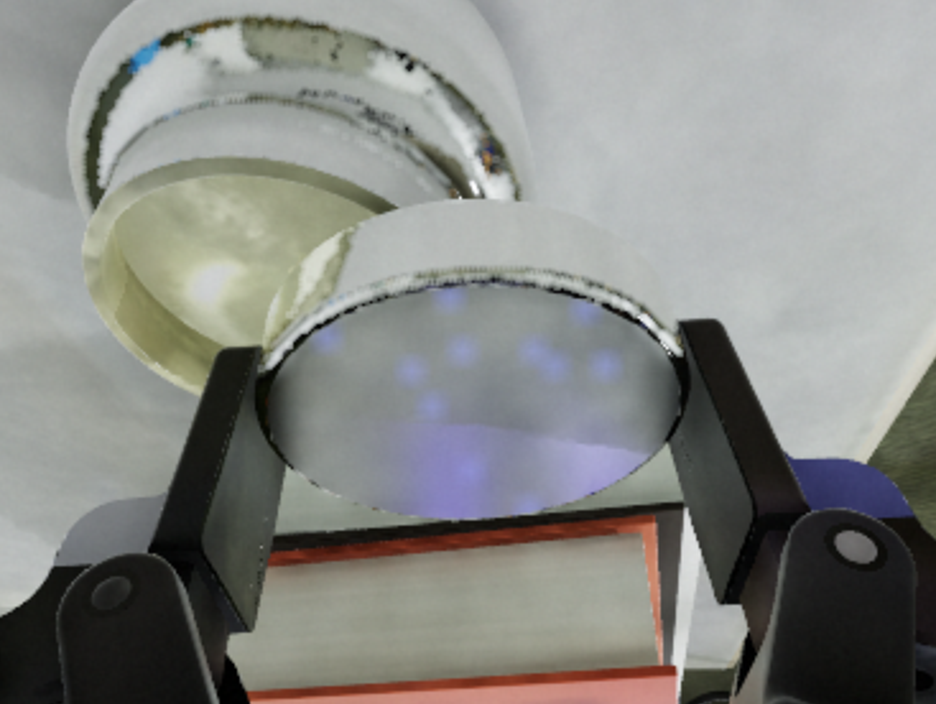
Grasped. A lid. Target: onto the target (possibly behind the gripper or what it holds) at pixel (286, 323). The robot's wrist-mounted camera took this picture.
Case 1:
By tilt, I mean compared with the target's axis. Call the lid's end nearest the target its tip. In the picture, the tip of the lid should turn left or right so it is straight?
right

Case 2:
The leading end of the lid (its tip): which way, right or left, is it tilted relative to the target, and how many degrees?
Left, 4°

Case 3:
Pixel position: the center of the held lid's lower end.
(471, 359)

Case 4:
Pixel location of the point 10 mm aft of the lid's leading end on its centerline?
(473, 411)

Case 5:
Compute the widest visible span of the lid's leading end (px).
408 px

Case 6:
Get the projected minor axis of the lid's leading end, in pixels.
262 px

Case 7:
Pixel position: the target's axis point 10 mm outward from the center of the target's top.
(273, 373)

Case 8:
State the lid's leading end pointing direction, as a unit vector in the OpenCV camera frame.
[-0.04, -0.82, 0.58]

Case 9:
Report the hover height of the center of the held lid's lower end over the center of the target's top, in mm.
4 mm

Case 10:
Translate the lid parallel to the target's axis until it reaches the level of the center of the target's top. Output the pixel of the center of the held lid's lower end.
(472, 337)

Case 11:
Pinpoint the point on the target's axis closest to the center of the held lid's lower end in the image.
(280, 345)
